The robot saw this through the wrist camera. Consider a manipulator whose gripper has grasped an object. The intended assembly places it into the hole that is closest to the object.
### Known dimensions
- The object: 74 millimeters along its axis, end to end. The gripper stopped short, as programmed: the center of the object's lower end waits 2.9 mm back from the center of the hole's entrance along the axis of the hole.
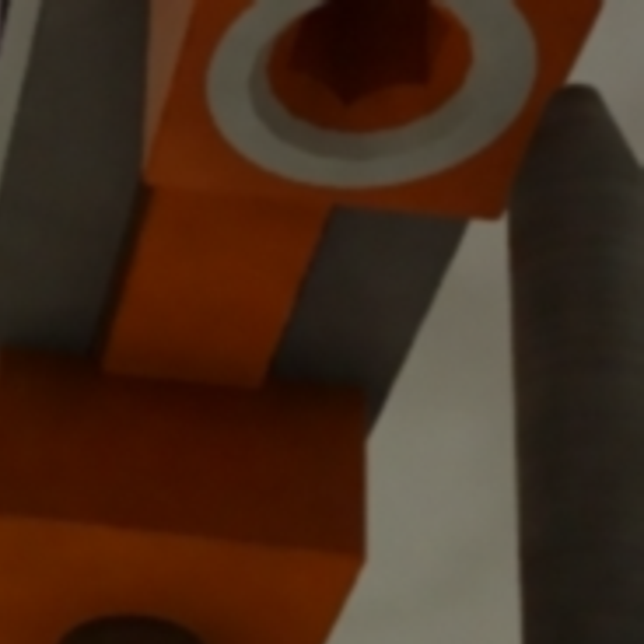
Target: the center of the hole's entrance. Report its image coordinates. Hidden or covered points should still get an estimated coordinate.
(368, 79)

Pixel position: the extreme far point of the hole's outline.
(373, 153)

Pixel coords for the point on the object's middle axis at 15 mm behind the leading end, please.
(584, 396)

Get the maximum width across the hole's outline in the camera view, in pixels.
224 px

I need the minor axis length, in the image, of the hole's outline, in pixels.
150 px

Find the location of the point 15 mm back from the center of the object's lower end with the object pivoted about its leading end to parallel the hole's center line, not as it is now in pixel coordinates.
(585, 350)

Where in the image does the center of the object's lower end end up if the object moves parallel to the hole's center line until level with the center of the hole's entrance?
(570, 44)

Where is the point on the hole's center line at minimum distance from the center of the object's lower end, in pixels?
(368, 124)

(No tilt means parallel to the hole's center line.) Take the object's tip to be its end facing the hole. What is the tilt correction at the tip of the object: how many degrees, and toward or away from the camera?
15° away from the camera

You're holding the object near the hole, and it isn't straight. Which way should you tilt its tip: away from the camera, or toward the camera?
away

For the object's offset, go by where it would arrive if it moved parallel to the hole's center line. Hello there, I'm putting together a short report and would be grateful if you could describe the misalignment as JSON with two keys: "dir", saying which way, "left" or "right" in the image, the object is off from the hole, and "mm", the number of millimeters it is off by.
{"dir": "right", "mm": 9}

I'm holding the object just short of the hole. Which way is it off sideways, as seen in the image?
Right.

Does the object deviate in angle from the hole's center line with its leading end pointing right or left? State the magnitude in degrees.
0°

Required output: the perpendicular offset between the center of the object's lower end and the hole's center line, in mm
9 mm
